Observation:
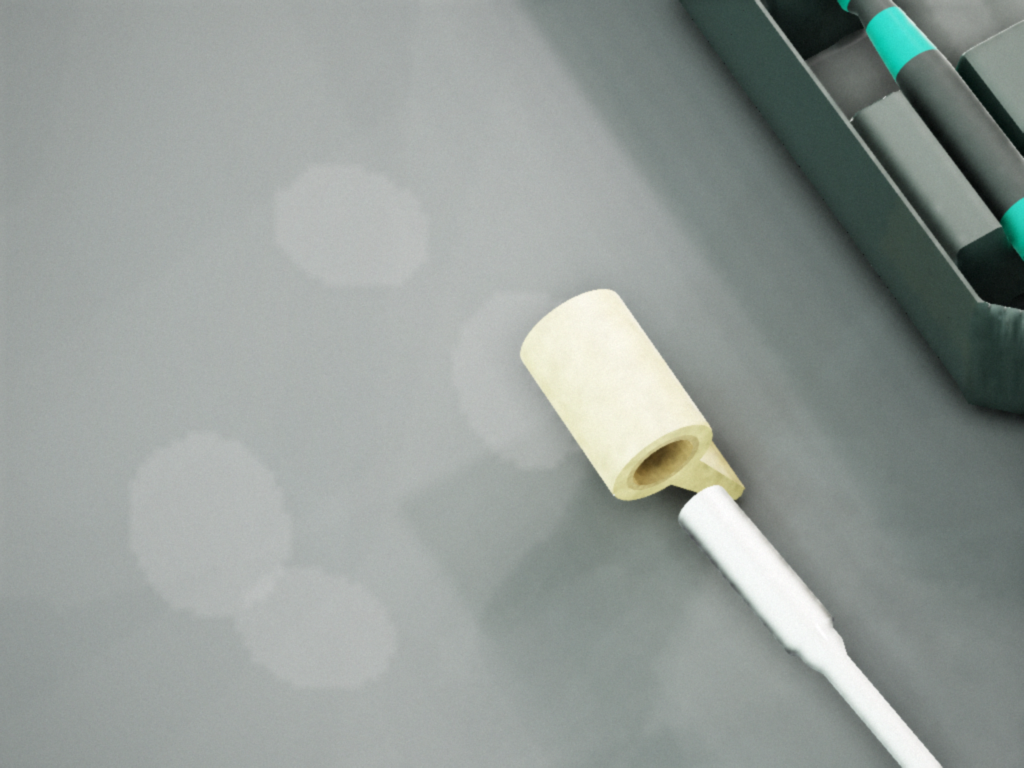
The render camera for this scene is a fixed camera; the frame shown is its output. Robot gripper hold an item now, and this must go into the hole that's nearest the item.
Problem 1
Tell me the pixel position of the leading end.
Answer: [700, 505]
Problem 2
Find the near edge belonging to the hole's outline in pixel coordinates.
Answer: [655, 451]
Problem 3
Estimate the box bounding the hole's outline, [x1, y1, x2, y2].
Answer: [633, 440, 692, 485]
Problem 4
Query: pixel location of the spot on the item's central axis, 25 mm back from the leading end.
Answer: [785, 606]
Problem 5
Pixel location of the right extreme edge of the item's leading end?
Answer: [722, 487]
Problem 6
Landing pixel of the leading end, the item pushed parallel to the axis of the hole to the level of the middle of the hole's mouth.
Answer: [671, 463]
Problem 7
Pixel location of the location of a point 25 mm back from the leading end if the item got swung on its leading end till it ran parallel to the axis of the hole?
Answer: [776, 615]
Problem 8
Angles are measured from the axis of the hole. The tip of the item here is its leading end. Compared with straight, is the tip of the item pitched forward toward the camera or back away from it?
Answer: The tip is pitched back away from the camera.
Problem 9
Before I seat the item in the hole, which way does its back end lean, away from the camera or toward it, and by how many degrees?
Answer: Toward the camera, by 2 degrees.
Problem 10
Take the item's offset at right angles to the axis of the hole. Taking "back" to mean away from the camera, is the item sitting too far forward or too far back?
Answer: too far back
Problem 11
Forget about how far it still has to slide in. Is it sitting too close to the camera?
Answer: No
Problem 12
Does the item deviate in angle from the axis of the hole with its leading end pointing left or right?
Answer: left
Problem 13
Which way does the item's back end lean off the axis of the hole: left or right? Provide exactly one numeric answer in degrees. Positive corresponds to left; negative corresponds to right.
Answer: -5
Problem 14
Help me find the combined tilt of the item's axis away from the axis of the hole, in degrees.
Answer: 6
